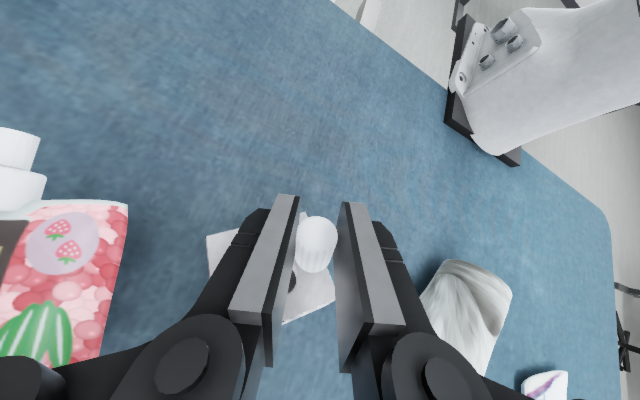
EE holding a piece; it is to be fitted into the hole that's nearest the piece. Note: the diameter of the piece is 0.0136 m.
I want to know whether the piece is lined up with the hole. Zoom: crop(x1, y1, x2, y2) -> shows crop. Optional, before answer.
crop(230, 200, 380, 350)
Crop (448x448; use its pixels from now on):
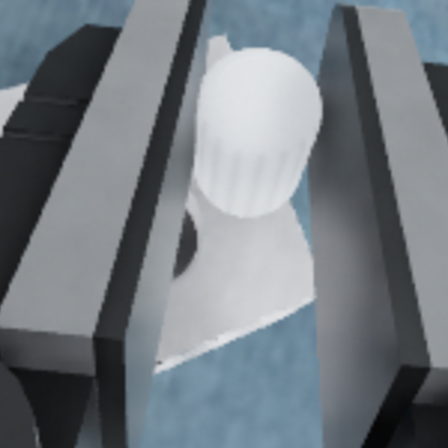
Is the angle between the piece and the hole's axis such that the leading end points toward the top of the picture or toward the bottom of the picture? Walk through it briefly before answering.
Leading end at (246, 168)
10 mm back along its center line: (253, 131)
If it were straight, that would be at (258, 140)
The difference has a component of 8.9 px toward the top of the picture
At about 8.24 px/mm, that's 8.9 / 8.24 = 1.1 mm
Its rear end leans asin(1.1 / 10) = 6° that way, so its leading end points toward the bottom of the picture
So: down
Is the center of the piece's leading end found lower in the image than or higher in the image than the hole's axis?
higher
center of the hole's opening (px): (143, 227)
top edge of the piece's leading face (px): (247, 121)
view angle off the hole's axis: 13 degrees
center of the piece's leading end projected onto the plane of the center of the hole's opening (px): (225, 216)
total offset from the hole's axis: 13.1 mm
